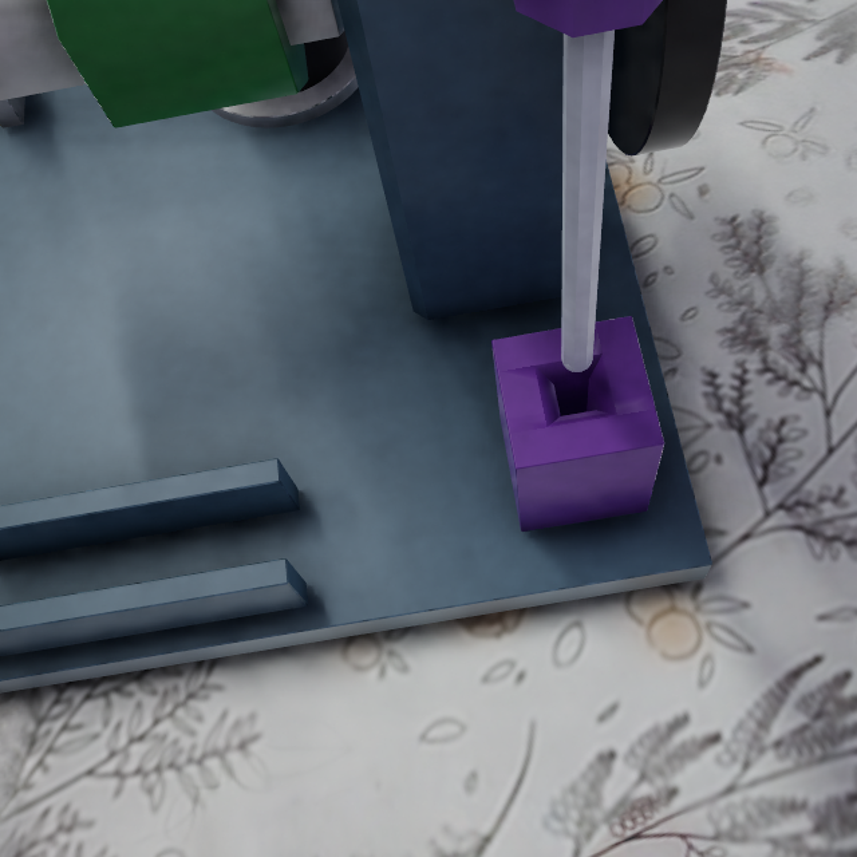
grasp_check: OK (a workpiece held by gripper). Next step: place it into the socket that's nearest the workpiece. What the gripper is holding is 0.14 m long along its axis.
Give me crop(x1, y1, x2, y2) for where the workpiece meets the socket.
crop(480, 250, 680, 450)
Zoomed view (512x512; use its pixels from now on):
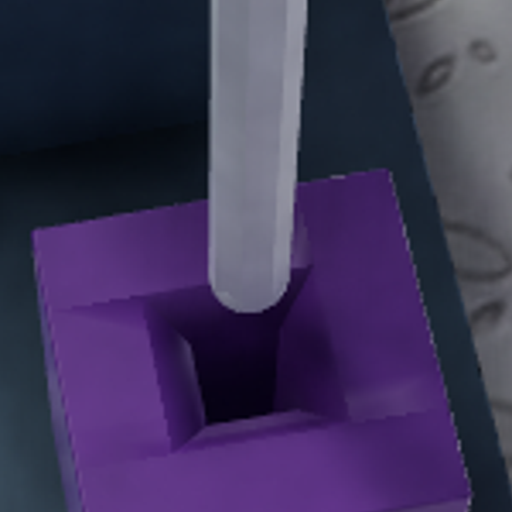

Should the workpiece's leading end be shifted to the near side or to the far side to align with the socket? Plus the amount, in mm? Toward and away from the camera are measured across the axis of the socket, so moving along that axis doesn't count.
2.9 mm to the near side

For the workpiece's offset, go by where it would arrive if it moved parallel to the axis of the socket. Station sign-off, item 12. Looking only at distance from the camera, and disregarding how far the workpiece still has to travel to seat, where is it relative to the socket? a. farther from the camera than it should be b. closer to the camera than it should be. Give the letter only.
a
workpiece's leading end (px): (248, 291)
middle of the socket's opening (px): (244, 358)
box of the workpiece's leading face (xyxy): [213, 259, 283, 322]
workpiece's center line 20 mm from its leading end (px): (253, 142)
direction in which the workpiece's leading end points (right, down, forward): [0.12, 0.39, 0.91]
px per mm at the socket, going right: 14.5
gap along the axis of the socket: 4.6 mm
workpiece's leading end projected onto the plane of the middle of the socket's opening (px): (246, 321)
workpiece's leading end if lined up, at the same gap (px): (245, 328)
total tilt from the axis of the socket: 1°
